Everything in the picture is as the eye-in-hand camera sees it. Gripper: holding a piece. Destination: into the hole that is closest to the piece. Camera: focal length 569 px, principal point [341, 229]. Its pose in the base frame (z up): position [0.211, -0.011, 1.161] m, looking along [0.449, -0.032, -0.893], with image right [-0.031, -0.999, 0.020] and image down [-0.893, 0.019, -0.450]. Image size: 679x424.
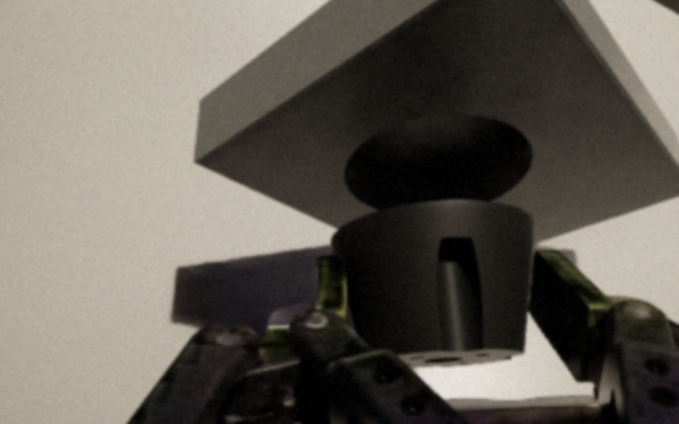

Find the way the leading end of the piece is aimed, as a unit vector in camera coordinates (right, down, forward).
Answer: [-0.05, -0.94, 0.33]
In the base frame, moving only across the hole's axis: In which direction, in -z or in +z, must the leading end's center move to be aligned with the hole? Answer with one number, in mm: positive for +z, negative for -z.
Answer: -7
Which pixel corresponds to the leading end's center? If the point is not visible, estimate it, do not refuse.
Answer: [430, 237]
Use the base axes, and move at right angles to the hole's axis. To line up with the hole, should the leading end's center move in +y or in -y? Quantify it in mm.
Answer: -y, 6 mm
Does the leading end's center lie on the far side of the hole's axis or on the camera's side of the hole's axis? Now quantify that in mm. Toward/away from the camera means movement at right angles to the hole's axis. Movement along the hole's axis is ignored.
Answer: camera's side, 8 mm
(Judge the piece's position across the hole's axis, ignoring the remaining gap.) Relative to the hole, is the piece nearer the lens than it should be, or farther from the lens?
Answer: Nearer
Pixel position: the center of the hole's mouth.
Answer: [436, 172]
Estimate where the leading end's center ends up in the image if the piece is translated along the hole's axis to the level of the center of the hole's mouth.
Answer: [421, 161]
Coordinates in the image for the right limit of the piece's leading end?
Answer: [533, 227]
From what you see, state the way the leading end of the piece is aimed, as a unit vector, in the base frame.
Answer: [0.99, 0.02, 0.13]
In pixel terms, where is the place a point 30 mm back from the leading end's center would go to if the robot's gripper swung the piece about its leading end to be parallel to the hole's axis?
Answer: [440, 330]
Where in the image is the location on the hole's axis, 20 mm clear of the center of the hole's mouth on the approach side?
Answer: [443, 223]
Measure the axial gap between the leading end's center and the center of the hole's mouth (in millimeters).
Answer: 29 mm
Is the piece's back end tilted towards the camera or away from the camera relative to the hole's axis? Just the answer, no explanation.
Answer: away
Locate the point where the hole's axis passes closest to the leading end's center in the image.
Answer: [446, 247]
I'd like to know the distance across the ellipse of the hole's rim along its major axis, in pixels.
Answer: 189 px
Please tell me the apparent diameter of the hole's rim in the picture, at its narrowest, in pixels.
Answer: 99 px
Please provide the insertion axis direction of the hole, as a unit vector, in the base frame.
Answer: [1.00, 0.00, 0.00]
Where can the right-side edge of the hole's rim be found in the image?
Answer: [532, 159]
